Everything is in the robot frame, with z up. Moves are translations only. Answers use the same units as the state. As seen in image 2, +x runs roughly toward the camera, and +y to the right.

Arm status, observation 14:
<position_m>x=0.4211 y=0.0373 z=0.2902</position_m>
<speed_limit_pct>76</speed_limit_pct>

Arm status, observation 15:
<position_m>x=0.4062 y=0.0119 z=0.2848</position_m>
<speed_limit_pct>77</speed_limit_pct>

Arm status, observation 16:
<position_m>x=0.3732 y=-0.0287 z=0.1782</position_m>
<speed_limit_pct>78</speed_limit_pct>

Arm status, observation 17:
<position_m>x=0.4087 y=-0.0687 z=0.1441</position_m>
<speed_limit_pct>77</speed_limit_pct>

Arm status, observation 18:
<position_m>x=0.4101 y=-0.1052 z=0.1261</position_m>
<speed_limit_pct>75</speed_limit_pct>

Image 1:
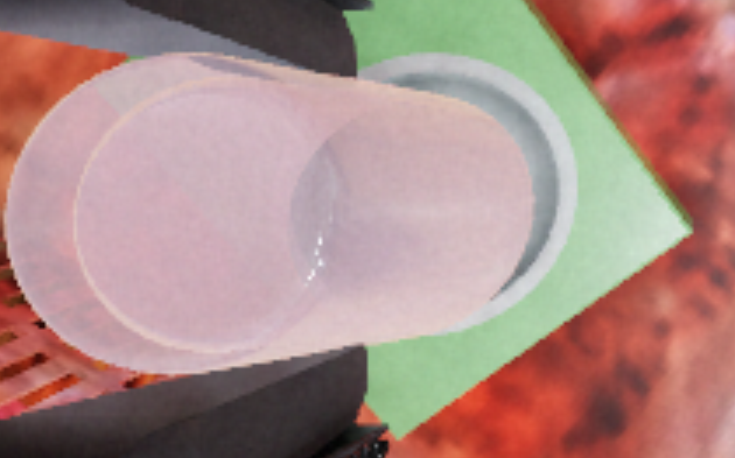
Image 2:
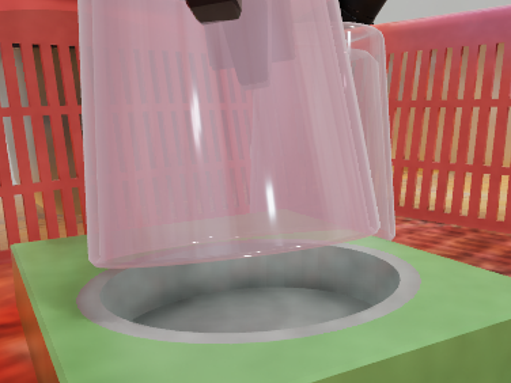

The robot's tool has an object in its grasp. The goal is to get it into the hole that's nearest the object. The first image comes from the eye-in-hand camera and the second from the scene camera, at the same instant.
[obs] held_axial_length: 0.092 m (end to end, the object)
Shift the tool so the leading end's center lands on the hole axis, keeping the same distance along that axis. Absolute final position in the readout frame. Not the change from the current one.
x=0.4072 y=-0.1025 z=0.1261

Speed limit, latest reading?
75%
